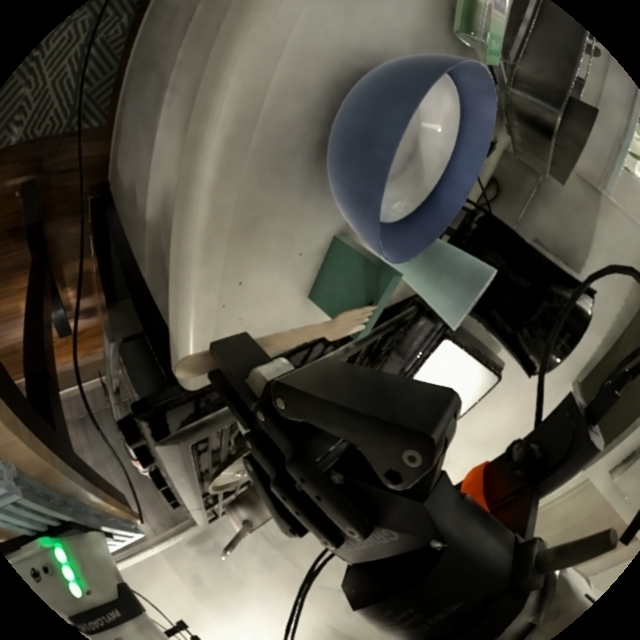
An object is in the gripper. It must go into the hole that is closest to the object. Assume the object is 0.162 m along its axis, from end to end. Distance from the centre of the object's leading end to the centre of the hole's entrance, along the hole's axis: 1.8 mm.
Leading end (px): (370, 316)
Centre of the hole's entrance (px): (364, 312)
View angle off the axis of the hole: 34°
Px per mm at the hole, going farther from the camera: 1.0
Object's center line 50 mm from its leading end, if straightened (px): (334, 331)
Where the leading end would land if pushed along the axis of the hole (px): (371, 316)
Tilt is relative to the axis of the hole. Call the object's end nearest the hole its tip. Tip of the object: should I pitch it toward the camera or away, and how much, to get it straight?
Away, 2°
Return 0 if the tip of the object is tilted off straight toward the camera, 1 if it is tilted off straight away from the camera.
0
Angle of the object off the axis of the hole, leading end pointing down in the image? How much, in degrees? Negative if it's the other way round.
+4
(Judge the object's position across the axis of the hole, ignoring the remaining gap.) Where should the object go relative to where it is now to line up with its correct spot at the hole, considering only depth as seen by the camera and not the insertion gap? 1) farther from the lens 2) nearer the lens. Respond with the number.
1
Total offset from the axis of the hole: 6.7 mm
